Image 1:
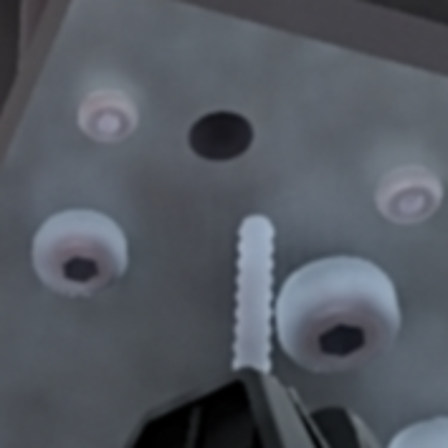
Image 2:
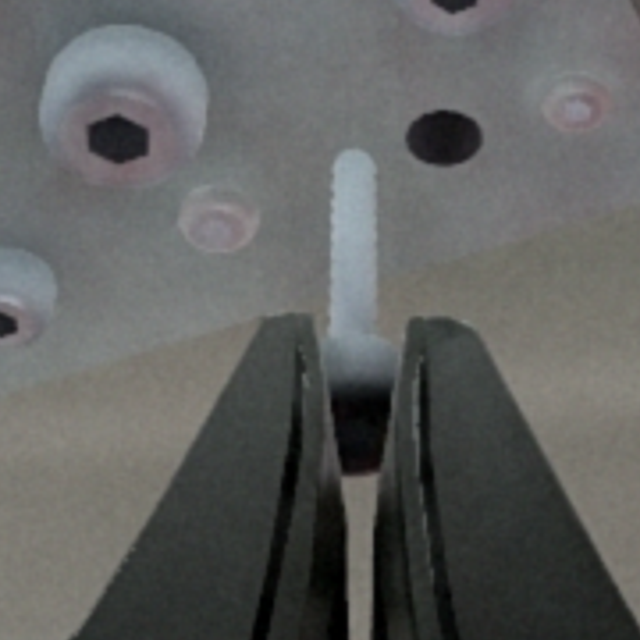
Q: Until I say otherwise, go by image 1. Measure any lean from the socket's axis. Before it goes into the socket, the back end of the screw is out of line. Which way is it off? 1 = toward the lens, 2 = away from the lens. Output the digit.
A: 2

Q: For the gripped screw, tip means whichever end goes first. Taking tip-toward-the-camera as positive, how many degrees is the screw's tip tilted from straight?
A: 4 degrees

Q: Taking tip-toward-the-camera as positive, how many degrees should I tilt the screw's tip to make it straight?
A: -4 degrees

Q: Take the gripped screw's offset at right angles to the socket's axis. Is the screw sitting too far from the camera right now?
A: Yes

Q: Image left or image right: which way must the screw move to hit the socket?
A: Image left

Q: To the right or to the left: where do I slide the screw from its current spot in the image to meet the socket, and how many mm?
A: To the left, 2.2 mm

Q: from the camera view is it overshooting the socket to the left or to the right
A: to the right

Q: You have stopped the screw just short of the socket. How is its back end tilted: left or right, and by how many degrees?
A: Left, 7°

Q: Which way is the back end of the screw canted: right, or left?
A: It's canted left.

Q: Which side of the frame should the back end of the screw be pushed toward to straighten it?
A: Right
